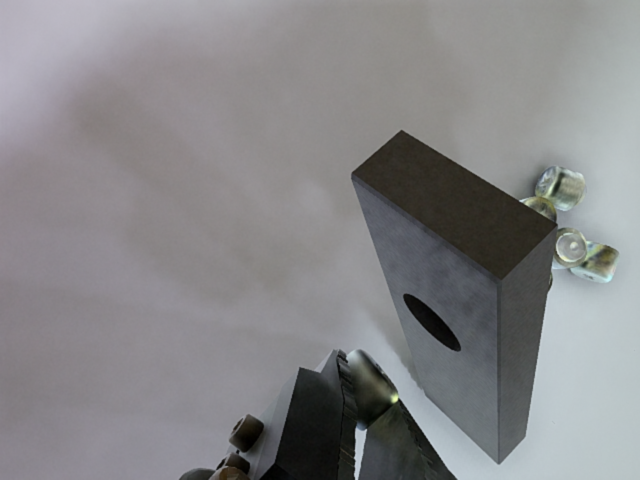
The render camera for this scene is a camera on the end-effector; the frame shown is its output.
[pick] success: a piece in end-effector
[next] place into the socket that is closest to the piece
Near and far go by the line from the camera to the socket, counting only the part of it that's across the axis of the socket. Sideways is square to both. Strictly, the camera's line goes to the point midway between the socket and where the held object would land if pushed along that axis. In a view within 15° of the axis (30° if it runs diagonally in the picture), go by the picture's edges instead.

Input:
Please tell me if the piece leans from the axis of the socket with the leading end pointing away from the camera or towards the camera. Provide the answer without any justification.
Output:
towards

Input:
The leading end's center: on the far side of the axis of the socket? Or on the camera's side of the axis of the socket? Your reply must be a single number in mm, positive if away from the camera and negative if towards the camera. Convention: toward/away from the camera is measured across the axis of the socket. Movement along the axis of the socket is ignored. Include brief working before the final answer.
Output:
Leading end at (381, 370), socket at (431, 322)
Gap along the axis ≈ 15.0 mm
Pushed straight in, it lands at (428, 324)
Its miss has a component of 3.2 px away from the camera
Scale that way ≈ 1.05 px/mm
Offset = 3.2 / 1.05 = 3.0 mm
Answer: 3.0
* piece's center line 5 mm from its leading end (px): (364, 384)
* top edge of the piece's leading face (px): (360, 344)
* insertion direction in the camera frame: [0.74, -0.65, 0.20]
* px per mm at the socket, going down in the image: 4.6
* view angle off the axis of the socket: 76°
